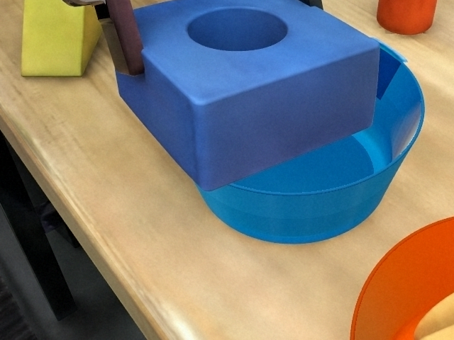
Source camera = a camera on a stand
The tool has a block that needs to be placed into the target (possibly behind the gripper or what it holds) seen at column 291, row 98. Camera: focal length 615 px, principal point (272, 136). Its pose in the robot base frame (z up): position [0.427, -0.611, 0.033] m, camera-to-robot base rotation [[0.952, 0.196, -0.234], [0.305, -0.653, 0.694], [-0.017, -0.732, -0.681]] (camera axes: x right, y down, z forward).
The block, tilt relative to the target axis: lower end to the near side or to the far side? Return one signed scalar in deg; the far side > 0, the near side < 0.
-7
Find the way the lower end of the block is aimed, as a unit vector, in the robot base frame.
[0.02, -0.13, -0.99]
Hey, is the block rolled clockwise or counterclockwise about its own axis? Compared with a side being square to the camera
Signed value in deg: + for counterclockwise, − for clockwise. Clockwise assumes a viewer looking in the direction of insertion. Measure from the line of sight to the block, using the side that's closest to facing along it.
30
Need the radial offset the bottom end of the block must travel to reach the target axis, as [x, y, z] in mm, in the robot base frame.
[11.8, 32.4, 0.0]
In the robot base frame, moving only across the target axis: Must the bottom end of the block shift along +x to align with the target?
Yes
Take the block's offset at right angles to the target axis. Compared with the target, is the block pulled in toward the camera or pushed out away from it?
Pulled in
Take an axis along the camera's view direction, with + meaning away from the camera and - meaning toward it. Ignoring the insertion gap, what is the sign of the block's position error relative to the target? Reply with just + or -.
-
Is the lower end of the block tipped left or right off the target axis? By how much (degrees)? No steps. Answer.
Left, 1°
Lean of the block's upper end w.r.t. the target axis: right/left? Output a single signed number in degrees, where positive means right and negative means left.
1
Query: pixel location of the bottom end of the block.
(242, 111)
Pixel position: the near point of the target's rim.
(298, 193)
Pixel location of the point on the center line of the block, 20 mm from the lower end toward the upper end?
(240, 68)
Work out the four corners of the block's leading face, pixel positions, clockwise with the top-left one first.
(117, 97), (268, 50), (375, 126), (204, 197)
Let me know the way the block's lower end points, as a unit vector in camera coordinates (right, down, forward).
[0.00, 0.81, 0.58]
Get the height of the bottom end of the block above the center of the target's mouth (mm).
15.7 mm
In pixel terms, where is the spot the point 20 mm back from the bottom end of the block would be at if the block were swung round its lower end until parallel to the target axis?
(239, 72)
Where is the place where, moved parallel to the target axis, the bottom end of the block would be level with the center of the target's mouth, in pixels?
(244, 139)
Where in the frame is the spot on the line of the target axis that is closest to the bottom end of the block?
(292, 70)
